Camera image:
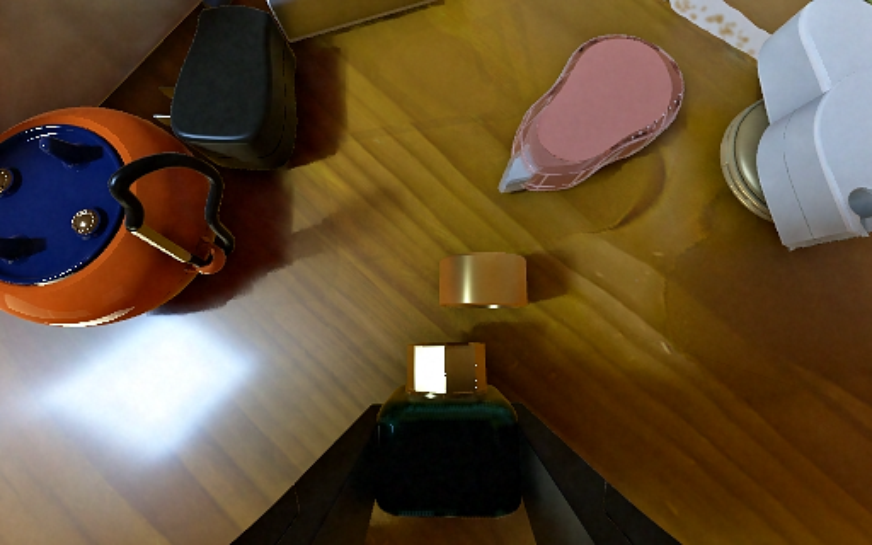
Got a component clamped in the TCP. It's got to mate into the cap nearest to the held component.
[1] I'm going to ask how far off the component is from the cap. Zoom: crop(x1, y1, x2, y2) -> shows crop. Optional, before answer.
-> crop(300, 250, 580, 530)
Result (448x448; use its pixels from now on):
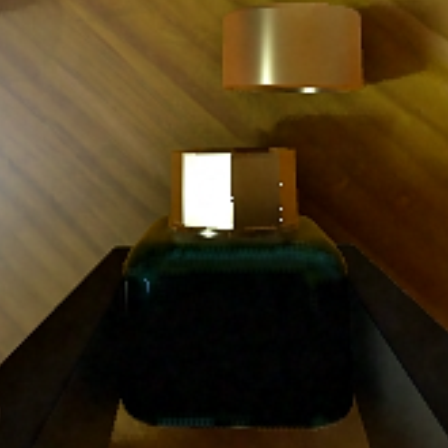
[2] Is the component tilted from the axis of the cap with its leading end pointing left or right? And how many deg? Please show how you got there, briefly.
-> Leading end at x=232, y=148
30 mm back along its center line: x=234, y=306
If it were straight, that would be at x=231, y=303
The difference has a component of 3.5 px right
At about 5.05 px/mm, that's 3.5 / 5.05 = 0.7 mm
Its tail end leans asin(0.7 / 30) = 1° that way, so its leading end points left
Final answer: Left, 1 degree
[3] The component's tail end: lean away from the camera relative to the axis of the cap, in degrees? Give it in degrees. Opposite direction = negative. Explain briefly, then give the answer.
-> If it were straight, the component would be seen about 95° from end-on
It's seen about 92° from end-on
Its tail end leans 95 - 92 = 3° towards the camera, so its leading end points away from the camera
Final answer: -3
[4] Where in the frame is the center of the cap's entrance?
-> x=291, y=90
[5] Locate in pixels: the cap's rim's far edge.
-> x=287, y=92
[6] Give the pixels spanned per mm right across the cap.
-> 4.6
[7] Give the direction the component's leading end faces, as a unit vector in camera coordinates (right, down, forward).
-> [-0.01, -0.98, 0.20]
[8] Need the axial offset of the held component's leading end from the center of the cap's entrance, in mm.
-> 12.4 mm
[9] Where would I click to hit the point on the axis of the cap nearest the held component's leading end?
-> x=291, y=147
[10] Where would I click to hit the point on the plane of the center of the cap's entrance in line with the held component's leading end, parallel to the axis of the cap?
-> x=233, y=88
